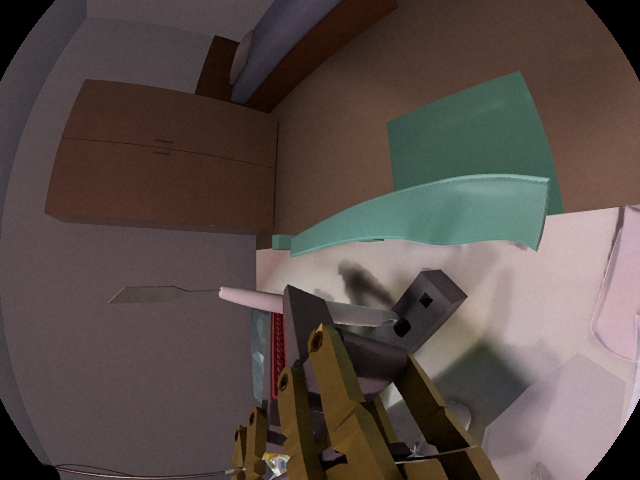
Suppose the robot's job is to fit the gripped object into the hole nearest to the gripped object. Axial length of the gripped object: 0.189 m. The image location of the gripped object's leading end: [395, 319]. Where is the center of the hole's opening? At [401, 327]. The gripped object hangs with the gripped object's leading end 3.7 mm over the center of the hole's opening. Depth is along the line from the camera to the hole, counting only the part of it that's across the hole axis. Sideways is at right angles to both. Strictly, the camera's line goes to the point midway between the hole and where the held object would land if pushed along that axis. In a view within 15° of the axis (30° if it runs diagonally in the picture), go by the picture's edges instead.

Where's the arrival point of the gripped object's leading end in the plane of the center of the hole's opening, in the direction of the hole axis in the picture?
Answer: [397, 318]

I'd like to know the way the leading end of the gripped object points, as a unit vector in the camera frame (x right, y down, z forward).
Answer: [0.79, 0.28, 0.55]

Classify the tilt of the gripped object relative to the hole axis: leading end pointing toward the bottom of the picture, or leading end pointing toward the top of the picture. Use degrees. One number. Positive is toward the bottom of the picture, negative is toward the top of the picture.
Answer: 12.9

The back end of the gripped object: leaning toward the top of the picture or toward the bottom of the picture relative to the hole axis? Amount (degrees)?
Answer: 12.9° up

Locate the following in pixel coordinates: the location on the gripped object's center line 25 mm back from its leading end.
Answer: [375, 317]

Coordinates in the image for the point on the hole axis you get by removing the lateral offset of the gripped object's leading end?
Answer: [399, 328]

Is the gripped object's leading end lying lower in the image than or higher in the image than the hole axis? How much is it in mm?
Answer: 8.5 mm higher

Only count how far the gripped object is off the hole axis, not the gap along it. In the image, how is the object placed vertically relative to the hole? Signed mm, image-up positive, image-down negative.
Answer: +8.5 mm

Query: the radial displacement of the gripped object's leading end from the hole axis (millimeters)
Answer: 8.5

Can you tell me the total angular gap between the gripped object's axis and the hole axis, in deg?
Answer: 13.4
